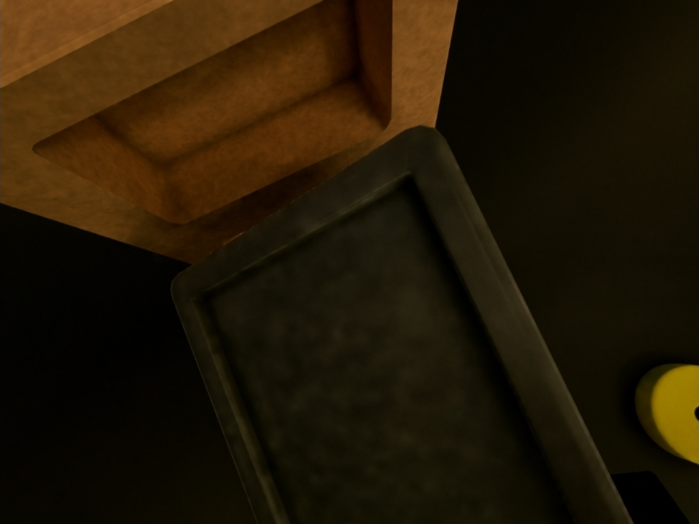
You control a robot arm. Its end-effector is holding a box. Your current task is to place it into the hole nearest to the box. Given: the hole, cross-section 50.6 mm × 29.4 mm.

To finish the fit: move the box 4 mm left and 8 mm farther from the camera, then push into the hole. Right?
Not yet. That move goes the wrong way. Tilt the box's rear end 7.5° closer to the camera, pivoting on its leading end. Twist it 20.2° clockwise, as seen from its rear end. Shift the box 4 mm left and 8 mm closer to the camera. Then guide it straight in.
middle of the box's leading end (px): [315, 222]
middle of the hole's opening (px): [253, 135]
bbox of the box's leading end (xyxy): [161, 112, 453, 281]
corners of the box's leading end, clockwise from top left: [161, 281], [425, 112], [453, 169], [268, 269]
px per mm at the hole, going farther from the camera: 4.4
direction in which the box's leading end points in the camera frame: [-0.39, -0.91, 0.13]
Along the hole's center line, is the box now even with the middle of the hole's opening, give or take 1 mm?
no
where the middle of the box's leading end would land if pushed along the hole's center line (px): [288, 156]
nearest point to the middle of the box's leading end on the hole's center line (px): [282, 211]
